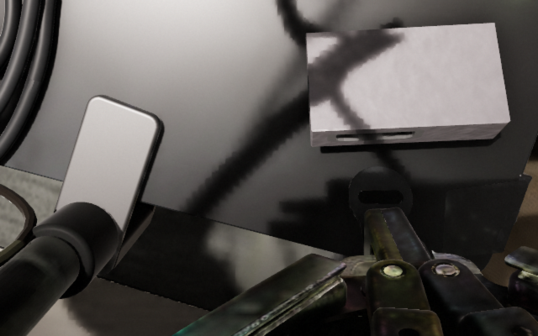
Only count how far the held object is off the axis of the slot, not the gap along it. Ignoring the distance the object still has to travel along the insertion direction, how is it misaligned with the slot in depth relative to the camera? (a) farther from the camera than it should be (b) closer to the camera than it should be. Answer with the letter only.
b
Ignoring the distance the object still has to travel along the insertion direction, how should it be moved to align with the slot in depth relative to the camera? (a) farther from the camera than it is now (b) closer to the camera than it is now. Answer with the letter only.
a
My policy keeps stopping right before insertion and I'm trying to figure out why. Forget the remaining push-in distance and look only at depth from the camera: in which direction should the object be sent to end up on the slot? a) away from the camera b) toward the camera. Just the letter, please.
a
